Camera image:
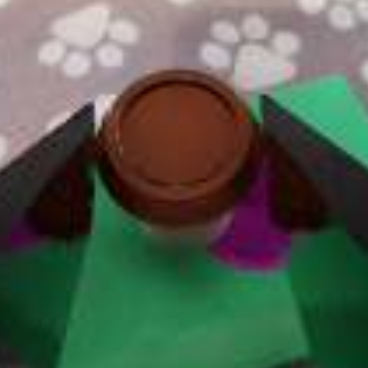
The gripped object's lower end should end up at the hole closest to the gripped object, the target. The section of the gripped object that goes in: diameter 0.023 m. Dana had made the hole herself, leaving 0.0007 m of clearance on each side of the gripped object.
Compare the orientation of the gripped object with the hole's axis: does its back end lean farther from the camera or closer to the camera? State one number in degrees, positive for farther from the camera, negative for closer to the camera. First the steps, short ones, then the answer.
If it were straight, the gripped object would be seen about 32° from end-on
It's seen about 24° from end-on
Its back end leans 32 - 24 = 8° closer to the camera, so its lower end points farther from the camera
=> -8
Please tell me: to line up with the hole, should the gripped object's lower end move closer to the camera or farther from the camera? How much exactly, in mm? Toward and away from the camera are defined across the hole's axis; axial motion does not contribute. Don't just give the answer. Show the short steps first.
Lower end at (184, 206), hole at (255, 206)
Gap along the axis ≈ 2.5 mm
Pushed straight in, it lands at (185, 213)
Its miss has a component of 7.4 px closer to the camera
Scale that way ≈ 4.25 px/mm
Offset = 7.4 / 4.25 = 1.7 mm
=> 1.7 mm farther
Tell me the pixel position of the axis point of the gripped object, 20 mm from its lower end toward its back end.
(180, 161)
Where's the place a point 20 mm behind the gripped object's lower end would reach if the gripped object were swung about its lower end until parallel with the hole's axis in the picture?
(180, 148)
